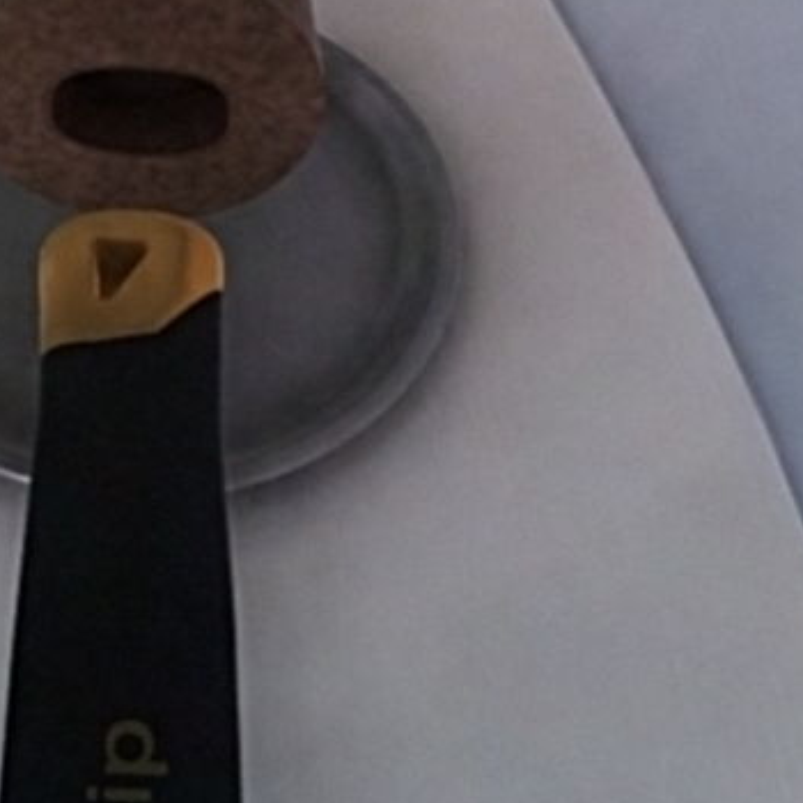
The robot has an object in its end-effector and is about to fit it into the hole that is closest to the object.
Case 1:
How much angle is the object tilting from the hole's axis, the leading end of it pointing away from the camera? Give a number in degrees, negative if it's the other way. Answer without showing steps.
6

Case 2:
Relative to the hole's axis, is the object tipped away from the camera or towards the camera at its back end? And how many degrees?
6° towards

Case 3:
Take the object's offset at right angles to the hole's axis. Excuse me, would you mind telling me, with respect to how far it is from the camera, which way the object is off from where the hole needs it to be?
Too far from the camera

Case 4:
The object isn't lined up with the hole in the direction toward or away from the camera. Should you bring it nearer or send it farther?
Nearer

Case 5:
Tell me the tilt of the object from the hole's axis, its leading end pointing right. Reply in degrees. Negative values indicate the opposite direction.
-1

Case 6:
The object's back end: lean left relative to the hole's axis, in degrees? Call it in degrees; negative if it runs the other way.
-1
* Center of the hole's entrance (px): (139, 113)
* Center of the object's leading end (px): (131, 236)
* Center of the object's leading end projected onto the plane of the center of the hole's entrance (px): (138, 136)
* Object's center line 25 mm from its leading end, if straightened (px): (124, 337)
